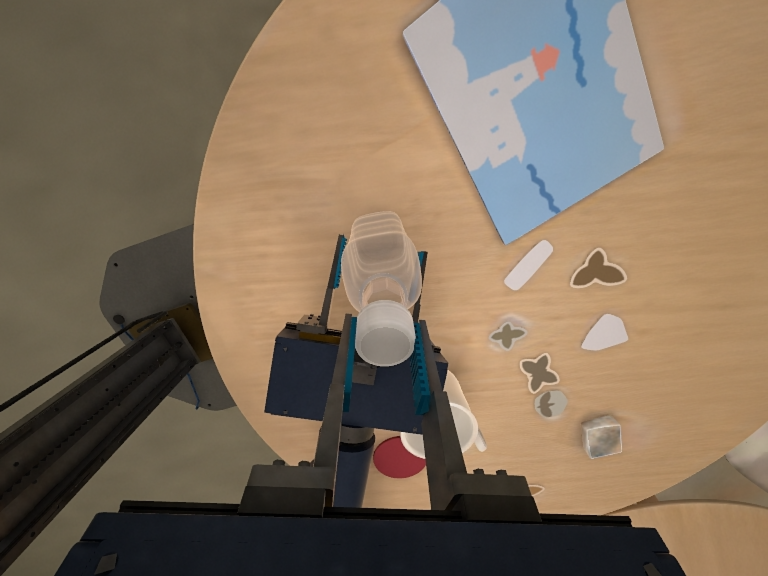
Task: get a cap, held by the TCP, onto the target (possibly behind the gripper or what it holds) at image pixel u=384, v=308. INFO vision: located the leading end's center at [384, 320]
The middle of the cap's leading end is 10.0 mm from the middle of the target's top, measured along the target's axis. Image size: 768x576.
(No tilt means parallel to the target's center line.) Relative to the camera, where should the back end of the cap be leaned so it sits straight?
Toward the camera
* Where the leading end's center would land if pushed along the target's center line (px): [383, 313]
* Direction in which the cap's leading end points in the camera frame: [-0.02, -0.53, 0.85]
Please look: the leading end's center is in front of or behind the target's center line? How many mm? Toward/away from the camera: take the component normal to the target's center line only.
3.4 mm behind
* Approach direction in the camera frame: [-0.03, -0.36, 0.93]
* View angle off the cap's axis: 38 degrees
